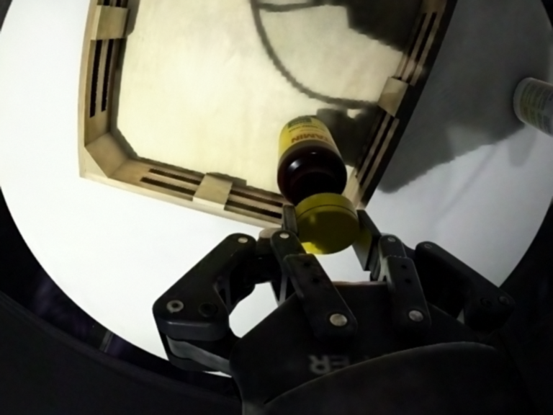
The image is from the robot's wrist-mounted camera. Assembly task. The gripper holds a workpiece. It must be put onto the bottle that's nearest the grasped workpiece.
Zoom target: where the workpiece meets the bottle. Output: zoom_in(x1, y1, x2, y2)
zoom_in(250, 120, 390, 260)
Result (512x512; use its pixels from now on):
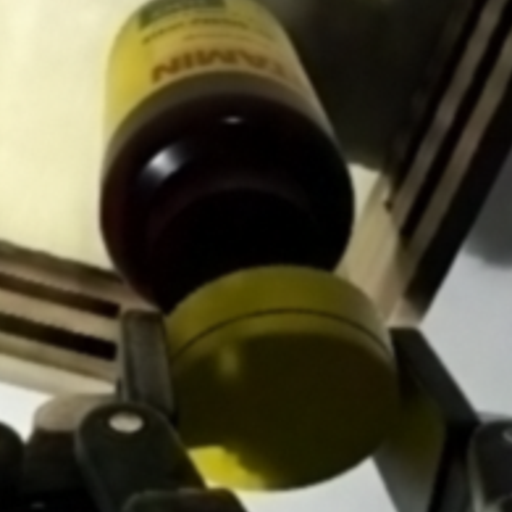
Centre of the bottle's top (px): (238, 270)
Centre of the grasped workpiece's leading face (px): (271, 355)
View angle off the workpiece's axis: 46°
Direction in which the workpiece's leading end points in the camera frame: [0.03, -0.69, 0.73]
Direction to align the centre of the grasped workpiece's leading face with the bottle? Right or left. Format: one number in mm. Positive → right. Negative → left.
-2.9
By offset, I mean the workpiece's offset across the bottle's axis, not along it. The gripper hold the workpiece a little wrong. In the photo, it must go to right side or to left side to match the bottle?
Left side
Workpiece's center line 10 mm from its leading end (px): (277, 399)
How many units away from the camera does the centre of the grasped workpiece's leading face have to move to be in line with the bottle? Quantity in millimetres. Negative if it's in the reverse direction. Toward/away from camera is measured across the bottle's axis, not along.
-7.8
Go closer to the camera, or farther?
Closer.
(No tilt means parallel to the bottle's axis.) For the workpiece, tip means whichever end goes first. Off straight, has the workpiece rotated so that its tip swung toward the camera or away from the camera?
Toward the camera
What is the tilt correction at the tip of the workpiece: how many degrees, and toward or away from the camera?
10° away from the camera
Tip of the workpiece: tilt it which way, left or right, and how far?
3° to the left
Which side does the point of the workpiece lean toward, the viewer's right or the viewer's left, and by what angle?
The viewer's right, 3°
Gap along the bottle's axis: 16.5 mm
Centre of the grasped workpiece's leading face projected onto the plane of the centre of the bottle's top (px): (261, 303)
